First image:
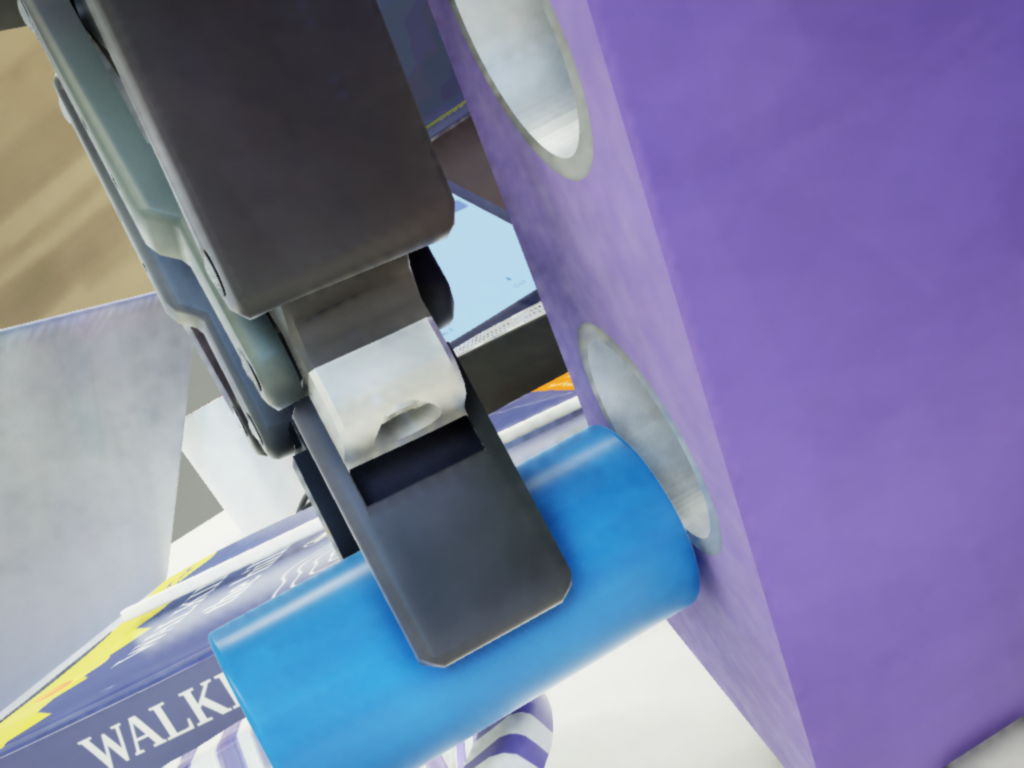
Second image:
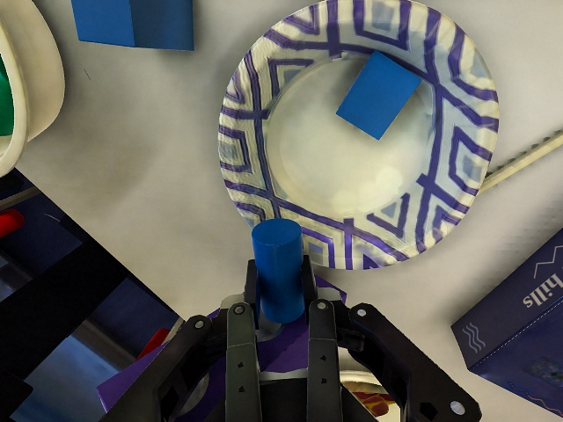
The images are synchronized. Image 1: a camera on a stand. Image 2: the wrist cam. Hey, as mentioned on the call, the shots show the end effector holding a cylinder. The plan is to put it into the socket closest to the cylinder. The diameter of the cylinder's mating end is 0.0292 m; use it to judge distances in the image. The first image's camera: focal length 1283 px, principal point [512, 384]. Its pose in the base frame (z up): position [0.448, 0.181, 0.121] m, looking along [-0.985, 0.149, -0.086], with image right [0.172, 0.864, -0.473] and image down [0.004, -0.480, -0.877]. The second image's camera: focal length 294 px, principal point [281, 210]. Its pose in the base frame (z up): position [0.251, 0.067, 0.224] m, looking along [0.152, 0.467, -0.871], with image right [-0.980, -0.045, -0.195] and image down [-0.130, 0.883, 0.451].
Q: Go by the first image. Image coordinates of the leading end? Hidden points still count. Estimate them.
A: [641, 512]

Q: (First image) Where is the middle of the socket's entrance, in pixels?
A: [646, 439]

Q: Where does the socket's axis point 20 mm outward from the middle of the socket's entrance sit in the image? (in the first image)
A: [515, 514]

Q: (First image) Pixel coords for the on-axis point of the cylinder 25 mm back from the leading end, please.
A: [491, 599]

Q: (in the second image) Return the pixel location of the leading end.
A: [283, 306]

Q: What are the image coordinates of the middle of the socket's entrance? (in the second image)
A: [259, 318]

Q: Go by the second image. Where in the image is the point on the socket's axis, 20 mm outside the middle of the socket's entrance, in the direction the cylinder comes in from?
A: [259, 295]

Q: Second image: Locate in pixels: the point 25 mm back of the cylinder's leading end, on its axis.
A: [280, 277]

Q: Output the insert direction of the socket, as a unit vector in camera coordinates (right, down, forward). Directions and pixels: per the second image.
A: [-0.04, 0.88, 0.47]

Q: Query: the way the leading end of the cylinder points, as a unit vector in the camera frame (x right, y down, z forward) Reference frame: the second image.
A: [0.07, 0.88, 0.47]

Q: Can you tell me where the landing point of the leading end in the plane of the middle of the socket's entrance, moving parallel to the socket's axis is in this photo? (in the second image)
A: [283, 309]

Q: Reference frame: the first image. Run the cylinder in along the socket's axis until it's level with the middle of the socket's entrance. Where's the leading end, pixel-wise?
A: [656, 503]

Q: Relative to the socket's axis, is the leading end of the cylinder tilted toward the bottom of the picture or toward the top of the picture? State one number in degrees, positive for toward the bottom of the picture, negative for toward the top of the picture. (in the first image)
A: 0

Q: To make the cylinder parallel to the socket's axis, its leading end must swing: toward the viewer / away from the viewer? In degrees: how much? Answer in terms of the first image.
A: 7° toward

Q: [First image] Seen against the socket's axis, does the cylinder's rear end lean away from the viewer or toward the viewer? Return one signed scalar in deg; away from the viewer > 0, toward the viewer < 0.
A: -7

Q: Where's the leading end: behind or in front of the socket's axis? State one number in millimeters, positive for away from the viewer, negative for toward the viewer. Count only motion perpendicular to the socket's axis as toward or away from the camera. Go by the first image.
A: 15.5
